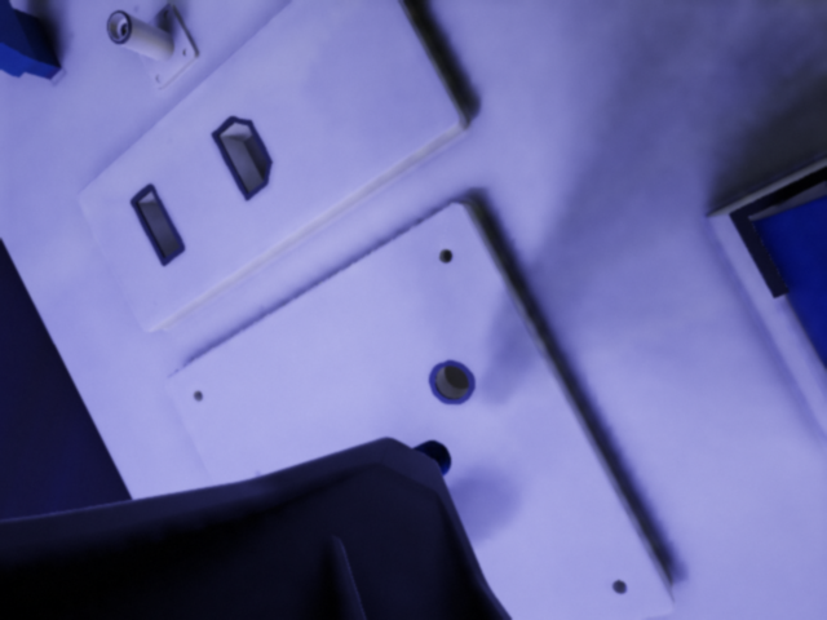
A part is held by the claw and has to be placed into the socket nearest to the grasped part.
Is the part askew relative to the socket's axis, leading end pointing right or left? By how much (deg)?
9° right

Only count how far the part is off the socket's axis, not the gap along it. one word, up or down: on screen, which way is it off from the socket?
down

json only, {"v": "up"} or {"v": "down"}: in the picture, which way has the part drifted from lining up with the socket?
{"v": "down"}

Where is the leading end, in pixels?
(434, 458)

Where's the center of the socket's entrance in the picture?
(451, 382)

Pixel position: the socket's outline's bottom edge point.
(451, 399)

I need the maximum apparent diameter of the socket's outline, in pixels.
35

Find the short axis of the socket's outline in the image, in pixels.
32

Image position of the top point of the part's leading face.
(435, 439)

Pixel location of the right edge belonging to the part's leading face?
(451, 462)

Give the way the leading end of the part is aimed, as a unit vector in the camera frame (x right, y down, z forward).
[0.47, 0.01, 0.88]

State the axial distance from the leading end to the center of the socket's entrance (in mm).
18.9

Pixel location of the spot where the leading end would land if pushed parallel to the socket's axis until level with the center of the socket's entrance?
(455, 426)
